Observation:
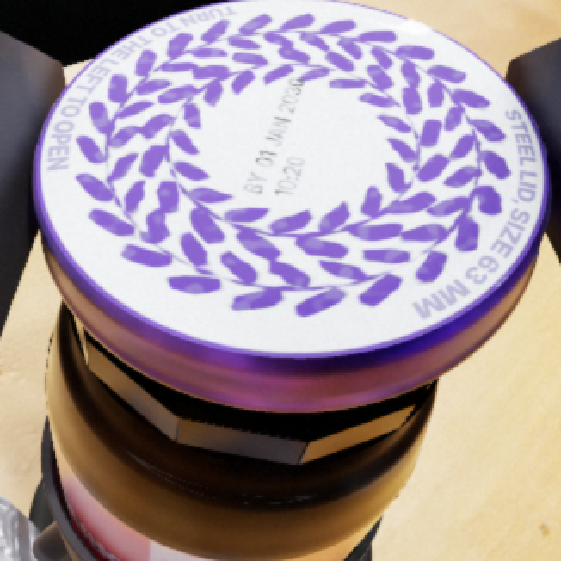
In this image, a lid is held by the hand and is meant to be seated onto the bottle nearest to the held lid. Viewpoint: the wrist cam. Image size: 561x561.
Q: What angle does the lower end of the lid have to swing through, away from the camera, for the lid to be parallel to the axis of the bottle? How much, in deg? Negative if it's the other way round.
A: -6
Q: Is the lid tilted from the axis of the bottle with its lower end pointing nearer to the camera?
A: No
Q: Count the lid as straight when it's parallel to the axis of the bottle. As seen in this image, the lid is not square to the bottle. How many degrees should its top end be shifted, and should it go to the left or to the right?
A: 9 degrees, to the right
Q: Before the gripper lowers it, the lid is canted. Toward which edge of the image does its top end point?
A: Left
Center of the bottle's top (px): [271, 254]
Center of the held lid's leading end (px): [291, 181]
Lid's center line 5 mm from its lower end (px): [292, 153]
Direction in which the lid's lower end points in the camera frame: [-0.03, 0.77, 0.64]
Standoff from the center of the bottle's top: 14.9 mm
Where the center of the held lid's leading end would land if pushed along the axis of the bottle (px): [272, 254]
